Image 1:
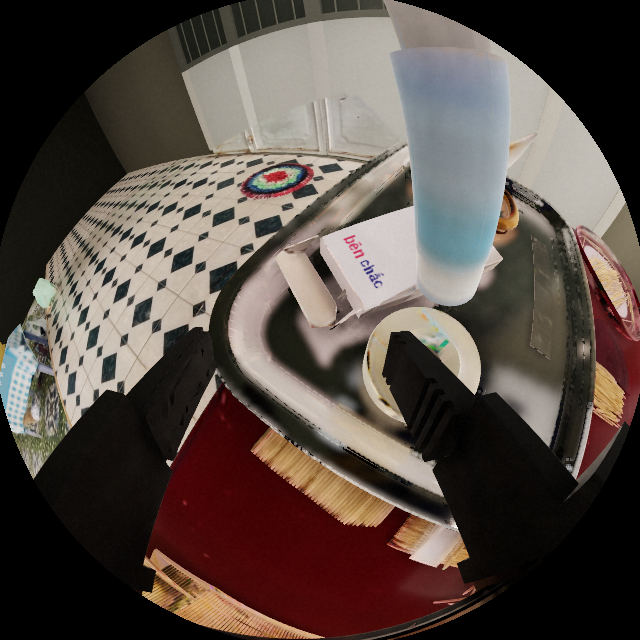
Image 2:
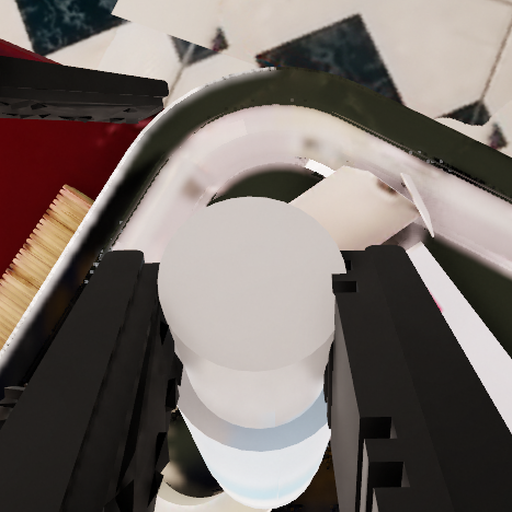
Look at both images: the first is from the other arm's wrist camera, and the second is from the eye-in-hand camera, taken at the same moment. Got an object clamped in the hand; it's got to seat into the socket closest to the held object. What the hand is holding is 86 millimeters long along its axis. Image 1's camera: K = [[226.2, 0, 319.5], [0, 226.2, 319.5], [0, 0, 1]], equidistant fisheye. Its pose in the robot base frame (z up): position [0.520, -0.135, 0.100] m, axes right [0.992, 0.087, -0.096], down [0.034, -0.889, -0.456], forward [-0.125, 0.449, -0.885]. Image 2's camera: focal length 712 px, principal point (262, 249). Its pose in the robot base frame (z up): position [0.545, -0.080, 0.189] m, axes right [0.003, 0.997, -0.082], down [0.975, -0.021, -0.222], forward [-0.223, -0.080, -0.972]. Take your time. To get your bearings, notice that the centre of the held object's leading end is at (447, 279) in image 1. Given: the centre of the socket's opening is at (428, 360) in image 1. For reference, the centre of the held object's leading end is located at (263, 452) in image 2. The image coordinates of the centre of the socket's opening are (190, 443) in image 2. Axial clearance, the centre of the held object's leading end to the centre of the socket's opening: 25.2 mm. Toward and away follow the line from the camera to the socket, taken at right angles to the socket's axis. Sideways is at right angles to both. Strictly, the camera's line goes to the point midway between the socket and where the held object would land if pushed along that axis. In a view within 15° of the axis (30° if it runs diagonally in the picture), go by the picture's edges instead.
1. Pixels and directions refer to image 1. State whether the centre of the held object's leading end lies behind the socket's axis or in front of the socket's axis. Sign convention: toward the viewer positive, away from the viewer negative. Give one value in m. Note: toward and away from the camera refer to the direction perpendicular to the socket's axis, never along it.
-0.0145
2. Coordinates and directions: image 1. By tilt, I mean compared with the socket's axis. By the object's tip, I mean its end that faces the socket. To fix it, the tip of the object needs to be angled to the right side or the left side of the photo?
It needs to be angled to the left side.
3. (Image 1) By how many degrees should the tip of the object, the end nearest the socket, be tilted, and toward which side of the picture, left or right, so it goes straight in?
12° to the left
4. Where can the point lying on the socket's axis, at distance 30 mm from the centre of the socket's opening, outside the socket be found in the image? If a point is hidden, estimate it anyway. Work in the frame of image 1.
(464, 325)
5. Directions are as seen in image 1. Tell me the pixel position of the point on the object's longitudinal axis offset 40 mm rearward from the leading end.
(458, 157)
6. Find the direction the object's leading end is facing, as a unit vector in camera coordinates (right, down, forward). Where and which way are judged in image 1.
[0.31, 0.51, 0.80]
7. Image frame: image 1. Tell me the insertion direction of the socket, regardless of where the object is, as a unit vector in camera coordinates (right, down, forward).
[0.10, 0.46, 0.88]
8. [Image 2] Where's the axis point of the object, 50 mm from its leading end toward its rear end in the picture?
(258, 385)
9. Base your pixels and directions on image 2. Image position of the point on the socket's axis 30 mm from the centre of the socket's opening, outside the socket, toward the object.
(162, 449)
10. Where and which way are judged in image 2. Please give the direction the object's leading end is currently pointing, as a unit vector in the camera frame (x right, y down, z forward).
[0.01, 0.43, 0.90]
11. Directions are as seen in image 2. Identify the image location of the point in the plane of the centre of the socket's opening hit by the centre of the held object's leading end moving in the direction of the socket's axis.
(272, 446)
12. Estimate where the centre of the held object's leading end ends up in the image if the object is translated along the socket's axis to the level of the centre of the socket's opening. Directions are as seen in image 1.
(425, 315)
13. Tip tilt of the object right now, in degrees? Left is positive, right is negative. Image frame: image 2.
+4°
